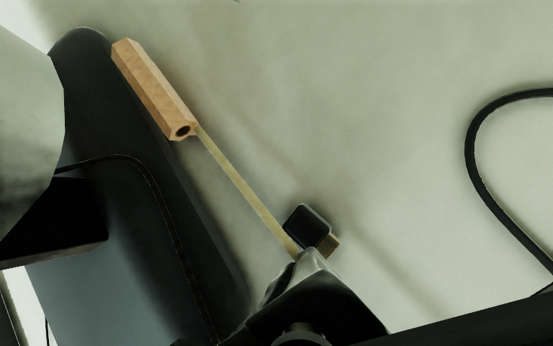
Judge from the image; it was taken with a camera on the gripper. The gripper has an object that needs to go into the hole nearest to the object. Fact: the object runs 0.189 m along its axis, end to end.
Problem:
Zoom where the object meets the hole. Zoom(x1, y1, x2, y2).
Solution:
zoom(160, 80, 260, 180)
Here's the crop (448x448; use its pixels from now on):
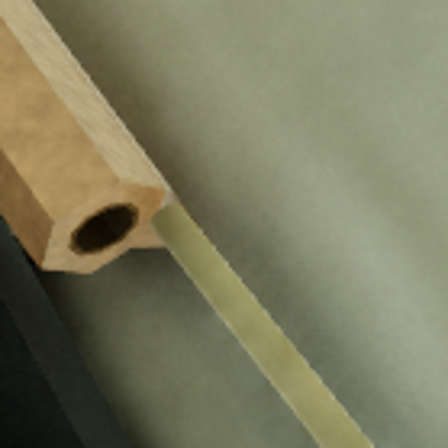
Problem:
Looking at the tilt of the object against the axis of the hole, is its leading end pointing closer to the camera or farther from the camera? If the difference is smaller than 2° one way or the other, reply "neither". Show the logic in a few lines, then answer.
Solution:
Leading end at (166, 217)
30 mm back along its center line: (310, 399)
If it were straight, that would be at (309, 411)
The difference has a component of 8.3 px closer to the camera
At about 2.78 px/mm, that's 8.3 / 2.78 = 3.0 mm
Its back end leans asin(3.0 / 30) = 6° that way, so its leading end points farther from the camera
=> Farther
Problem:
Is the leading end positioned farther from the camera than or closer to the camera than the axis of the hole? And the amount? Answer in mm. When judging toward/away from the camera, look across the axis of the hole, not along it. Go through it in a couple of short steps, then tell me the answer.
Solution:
Leading end at (166, 217), hole at (104, 229)
Gap along the axis ≈ 0.7 mm
Pushed straight in, it lands at (163, 212)
Its miss has a component of 18.6 px farther from the camera
Scale that way ≈ 4.21 px/mm
Offset = 18.6 / 4.21 = 4.4 mm
=> Farther, 4.4 mm
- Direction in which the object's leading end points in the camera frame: [-0.62, -0.73, 0.31]
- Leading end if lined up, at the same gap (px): (107, 233)
